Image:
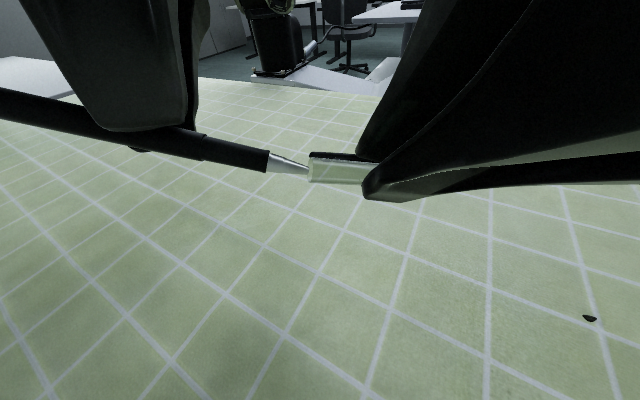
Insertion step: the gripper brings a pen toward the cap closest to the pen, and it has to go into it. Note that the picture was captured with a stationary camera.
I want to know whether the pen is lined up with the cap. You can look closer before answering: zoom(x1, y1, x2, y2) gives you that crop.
zoom(220, 110, 320, 210)
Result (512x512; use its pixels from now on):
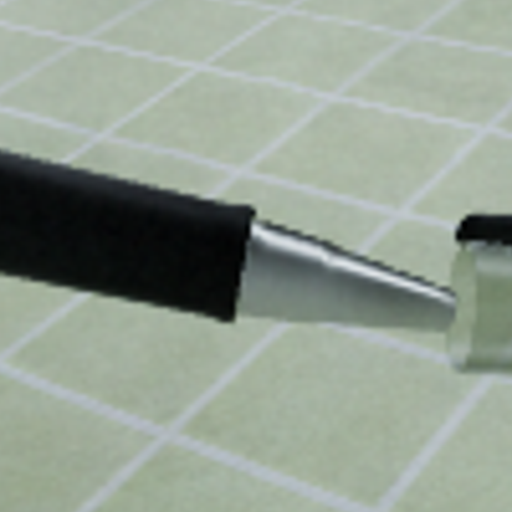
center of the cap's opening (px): (460, 308)
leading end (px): (453, 312)
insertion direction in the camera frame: [0.96, 0.03, 0.28]
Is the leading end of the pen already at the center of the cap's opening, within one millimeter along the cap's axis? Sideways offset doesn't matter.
yes
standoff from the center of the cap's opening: 0.5 mm
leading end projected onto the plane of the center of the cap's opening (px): (459, 313)
